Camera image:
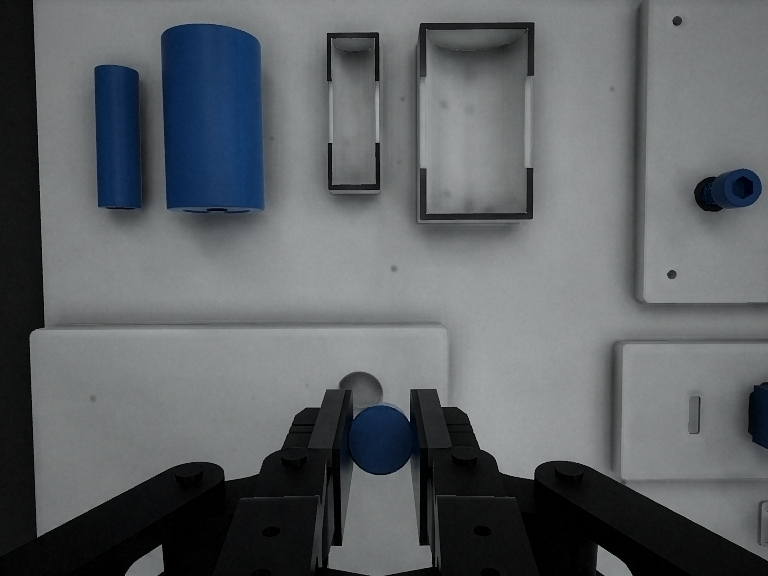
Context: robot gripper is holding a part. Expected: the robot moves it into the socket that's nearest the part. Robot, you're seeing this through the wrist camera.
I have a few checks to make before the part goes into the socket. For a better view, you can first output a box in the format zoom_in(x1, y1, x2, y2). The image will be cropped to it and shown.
zoom_in(280, 326, 530, 576)
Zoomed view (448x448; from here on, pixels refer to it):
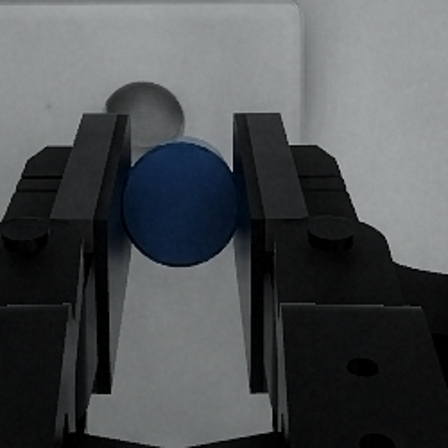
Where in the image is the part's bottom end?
(185, 182)
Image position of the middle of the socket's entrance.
(142, 123)
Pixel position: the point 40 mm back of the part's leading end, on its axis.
(181, 199)
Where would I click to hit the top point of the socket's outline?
(142, 81)
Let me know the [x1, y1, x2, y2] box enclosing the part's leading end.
[141, 137, 230, 228]
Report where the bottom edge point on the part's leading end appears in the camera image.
(185, 229)
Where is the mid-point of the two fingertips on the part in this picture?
(182, 195)
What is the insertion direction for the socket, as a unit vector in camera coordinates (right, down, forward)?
[0.01, -0.05, 1.00]
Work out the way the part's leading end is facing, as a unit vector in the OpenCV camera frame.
[0.01, 0.18, 0.98]
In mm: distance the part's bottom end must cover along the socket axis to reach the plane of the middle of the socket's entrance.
Unclear from nearly end-on: about 16 to 39 mm. A look from the side would help.
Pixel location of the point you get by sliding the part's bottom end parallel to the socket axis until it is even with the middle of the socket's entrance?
(186, 146)
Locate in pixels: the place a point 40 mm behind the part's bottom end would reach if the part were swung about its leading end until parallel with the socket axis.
(183, 266)
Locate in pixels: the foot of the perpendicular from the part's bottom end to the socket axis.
(135, 156)
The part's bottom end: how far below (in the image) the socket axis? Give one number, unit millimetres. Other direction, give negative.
4.7
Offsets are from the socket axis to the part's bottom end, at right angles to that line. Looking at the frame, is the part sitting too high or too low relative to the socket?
Too low
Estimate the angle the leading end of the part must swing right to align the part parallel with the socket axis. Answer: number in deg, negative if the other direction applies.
0
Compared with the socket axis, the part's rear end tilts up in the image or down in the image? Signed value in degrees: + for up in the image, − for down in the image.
13
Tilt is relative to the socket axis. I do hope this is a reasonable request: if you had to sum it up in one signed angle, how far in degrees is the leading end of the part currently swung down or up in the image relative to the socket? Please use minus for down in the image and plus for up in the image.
-13°
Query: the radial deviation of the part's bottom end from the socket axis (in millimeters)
10.0 mm
